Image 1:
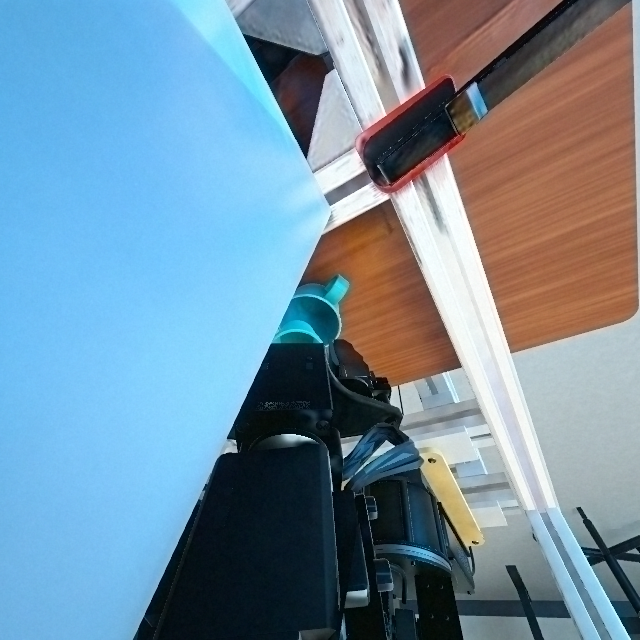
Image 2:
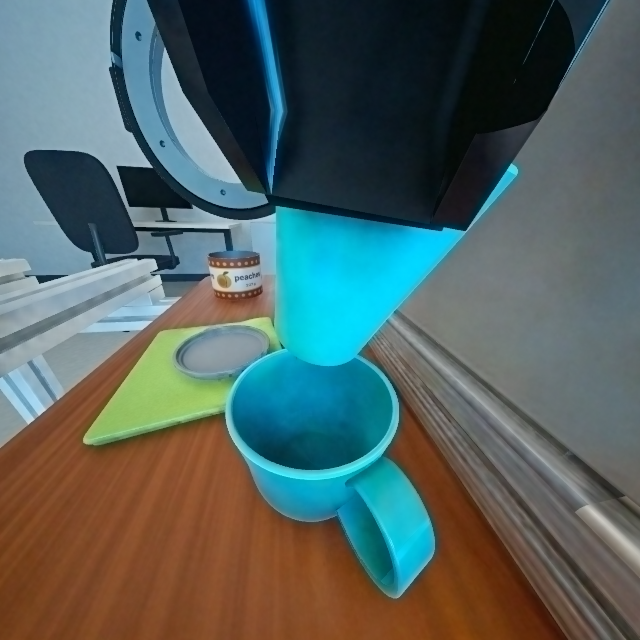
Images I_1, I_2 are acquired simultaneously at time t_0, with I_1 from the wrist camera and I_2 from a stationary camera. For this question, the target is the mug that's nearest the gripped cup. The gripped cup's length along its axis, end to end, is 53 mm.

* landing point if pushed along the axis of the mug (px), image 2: [317, 377]
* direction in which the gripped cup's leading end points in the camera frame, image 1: [-0.07, -0.22, 0.97]
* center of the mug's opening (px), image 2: [313, 388]
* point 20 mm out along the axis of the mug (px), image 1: [304, 337]
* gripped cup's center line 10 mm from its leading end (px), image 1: [296, 341]
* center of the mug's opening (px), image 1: [308, 324]
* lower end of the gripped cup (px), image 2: [318, 330]
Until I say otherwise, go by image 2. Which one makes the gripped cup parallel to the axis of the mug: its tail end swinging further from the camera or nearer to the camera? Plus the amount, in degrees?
17.4° further
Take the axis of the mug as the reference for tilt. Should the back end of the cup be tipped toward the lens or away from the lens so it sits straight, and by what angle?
Away from the lens, 17.4°
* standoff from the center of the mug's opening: 20.4 mm
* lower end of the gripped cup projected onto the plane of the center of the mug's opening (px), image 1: [301, 324]
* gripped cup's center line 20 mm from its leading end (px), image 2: [337, 281]
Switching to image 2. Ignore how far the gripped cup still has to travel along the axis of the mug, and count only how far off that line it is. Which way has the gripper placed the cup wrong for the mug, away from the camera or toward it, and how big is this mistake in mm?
Away from the camera, 5.7 mm.
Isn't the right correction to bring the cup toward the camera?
Yes
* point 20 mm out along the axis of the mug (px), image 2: [314, 339]
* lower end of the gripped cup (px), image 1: [297, 337]
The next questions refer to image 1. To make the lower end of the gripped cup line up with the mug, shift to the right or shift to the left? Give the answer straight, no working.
right
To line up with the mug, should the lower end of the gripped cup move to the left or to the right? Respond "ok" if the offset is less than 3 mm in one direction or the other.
right
